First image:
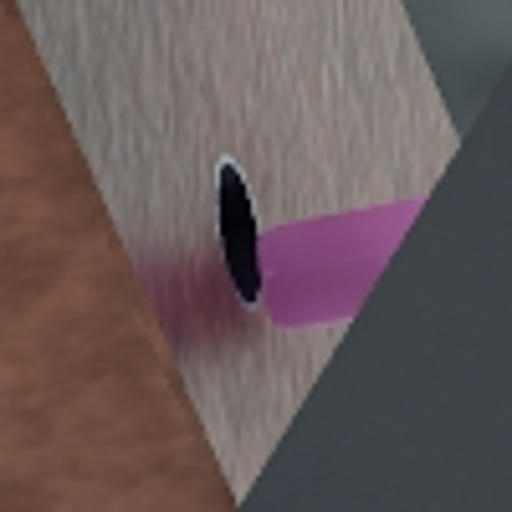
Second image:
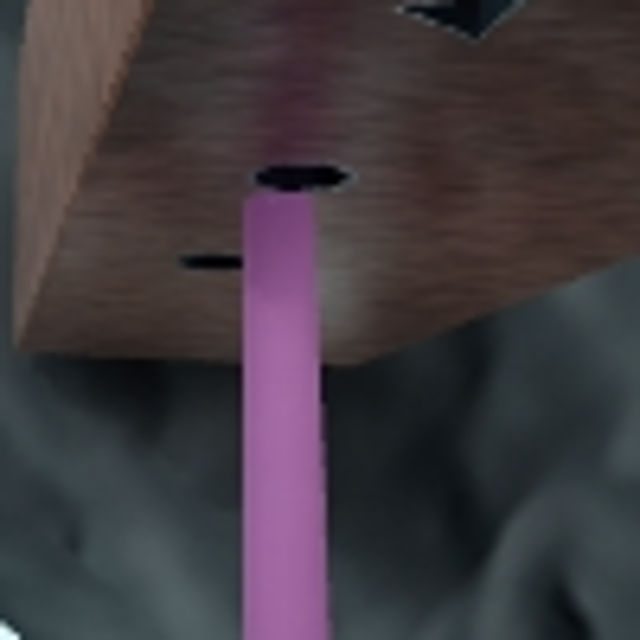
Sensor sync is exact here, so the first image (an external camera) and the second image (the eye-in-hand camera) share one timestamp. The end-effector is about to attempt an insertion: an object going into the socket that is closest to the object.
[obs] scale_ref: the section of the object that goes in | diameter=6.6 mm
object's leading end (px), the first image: [268, 280]
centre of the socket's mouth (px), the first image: [239, 233]
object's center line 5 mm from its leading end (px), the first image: [365, 263]
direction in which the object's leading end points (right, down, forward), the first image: [-0.97, 0.18, 0.18]
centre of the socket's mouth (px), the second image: [301, 178]
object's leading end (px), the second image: [278, 197]
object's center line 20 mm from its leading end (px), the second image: [282, 461]
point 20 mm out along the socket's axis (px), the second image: [291, 448]
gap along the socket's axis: 0.8 mm
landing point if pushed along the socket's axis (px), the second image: [278, 186]
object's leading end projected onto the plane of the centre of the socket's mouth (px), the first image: [252, 283]
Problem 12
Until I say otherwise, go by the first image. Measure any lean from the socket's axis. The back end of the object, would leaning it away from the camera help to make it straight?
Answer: No
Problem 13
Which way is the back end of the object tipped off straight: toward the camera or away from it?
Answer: The back end is tipped away from the camera.
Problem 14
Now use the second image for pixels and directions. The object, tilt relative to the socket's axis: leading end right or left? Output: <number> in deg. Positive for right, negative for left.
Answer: -3.0
